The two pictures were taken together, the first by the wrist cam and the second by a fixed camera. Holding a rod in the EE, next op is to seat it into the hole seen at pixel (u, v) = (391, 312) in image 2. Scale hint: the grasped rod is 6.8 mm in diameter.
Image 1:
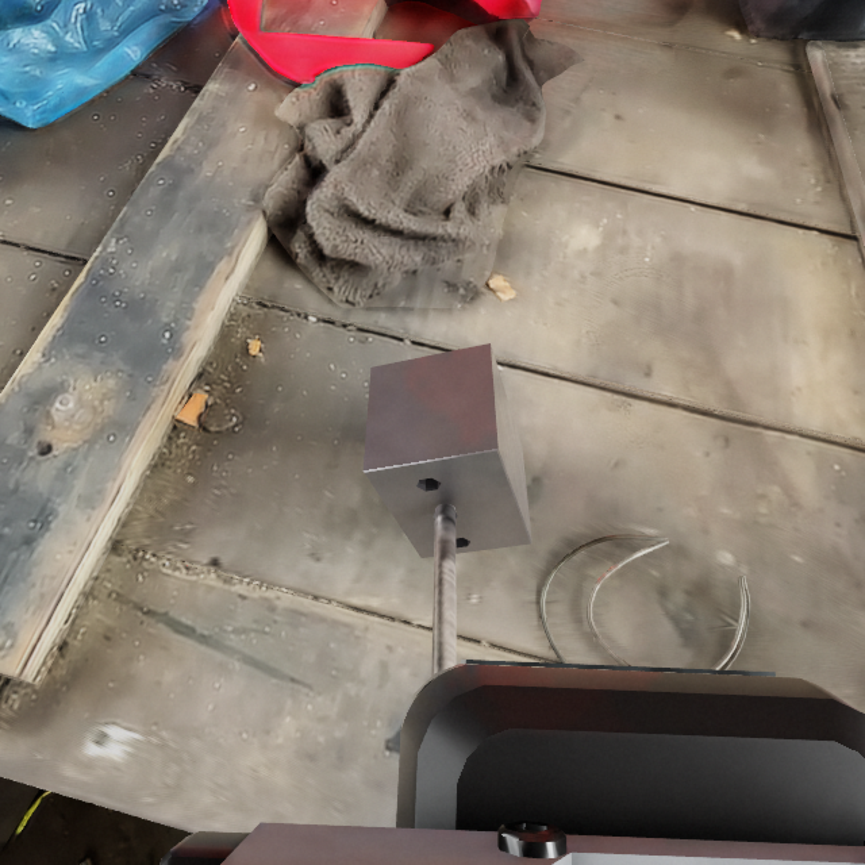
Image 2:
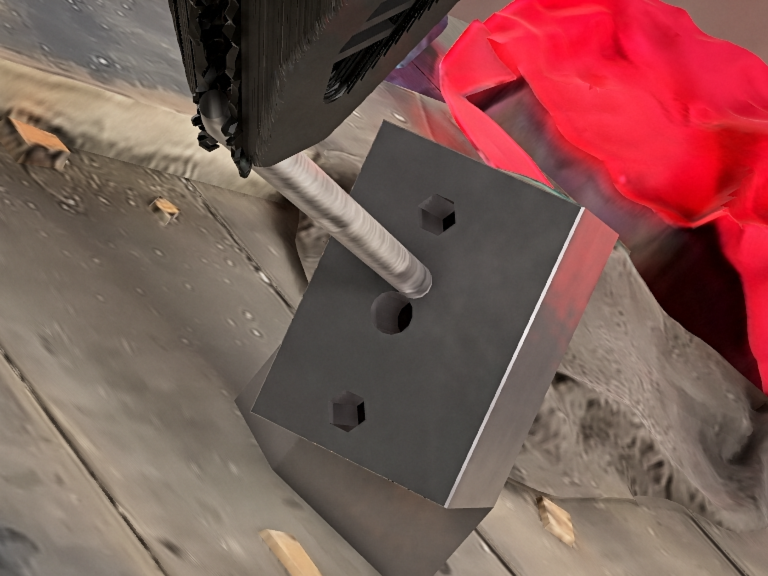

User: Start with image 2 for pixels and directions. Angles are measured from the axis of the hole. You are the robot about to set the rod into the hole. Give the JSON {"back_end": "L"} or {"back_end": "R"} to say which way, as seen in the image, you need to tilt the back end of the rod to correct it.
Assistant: {"back_end": "L"}
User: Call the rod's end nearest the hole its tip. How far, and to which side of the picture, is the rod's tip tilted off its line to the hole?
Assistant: 2° to the left
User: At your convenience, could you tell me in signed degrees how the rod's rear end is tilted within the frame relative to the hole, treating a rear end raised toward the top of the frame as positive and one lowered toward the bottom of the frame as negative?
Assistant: +5°
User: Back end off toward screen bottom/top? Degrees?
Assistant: Toward screen top, 5°
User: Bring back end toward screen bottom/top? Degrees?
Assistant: Toward screen bottom, 5°
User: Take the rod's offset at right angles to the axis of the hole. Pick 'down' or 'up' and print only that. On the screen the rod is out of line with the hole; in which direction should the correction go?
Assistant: down
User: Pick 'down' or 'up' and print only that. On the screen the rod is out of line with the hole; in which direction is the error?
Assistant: up
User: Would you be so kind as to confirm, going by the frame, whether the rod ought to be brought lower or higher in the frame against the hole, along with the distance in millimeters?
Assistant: Lower, 6 mm
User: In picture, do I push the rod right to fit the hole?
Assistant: No
